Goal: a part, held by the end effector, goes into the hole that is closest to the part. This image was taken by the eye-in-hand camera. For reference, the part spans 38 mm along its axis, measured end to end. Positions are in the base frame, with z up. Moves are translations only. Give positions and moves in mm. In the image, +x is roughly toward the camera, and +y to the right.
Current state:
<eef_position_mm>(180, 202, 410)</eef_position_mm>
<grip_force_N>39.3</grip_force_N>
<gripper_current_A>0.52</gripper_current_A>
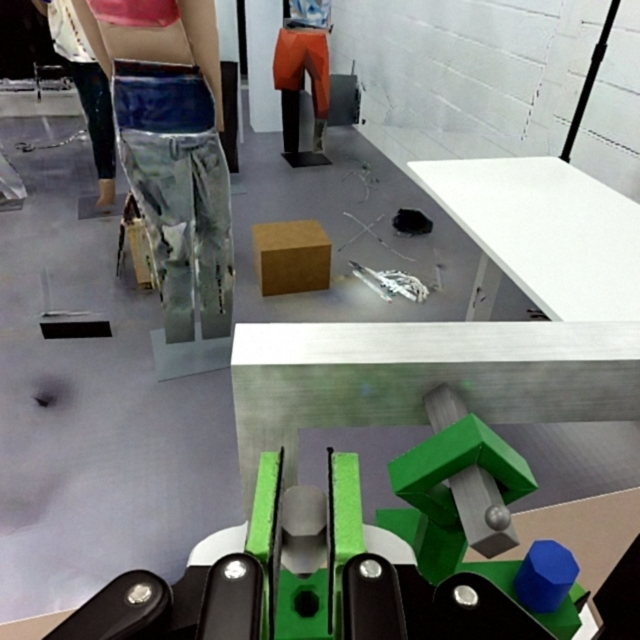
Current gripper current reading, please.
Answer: 0.52 A
